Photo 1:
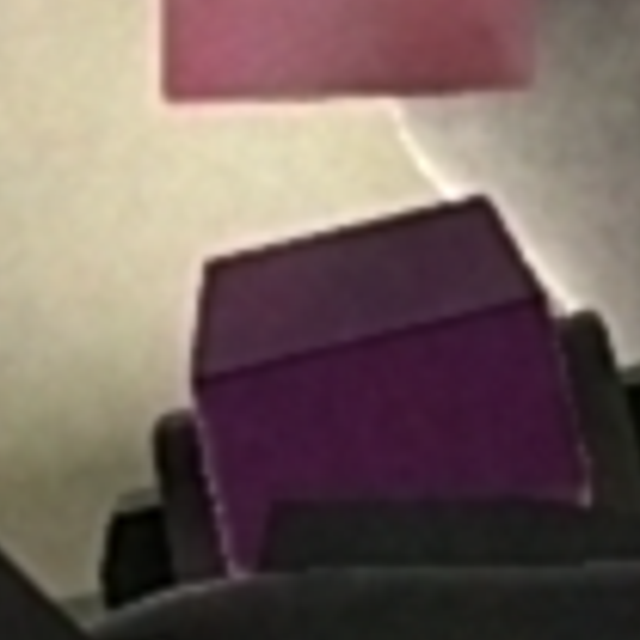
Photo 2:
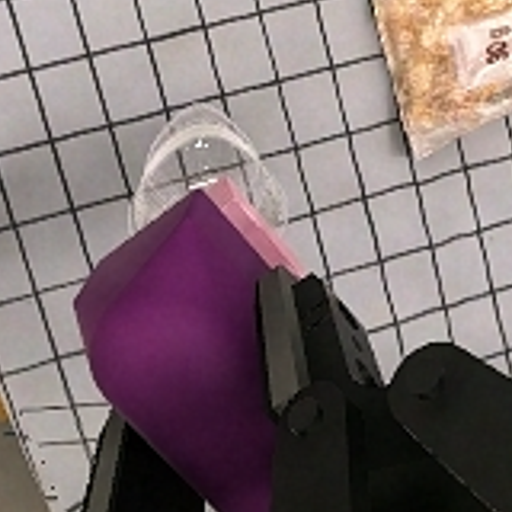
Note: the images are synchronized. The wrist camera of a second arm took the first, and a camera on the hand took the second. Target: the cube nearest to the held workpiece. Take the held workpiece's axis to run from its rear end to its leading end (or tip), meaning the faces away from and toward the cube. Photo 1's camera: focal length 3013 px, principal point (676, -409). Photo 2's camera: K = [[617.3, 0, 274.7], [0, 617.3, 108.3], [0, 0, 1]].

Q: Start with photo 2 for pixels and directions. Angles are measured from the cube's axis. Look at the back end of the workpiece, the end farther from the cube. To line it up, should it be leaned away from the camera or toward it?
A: Toward it
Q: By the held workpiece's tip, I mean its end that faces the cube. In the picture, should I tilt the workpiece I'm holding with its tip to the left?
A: Yes
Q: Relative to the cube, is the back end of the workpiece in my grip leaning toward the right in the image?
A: No
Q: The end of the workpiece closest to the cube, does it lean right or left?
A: It leans right.
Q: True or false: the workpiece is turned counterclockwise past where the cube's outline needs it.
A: False
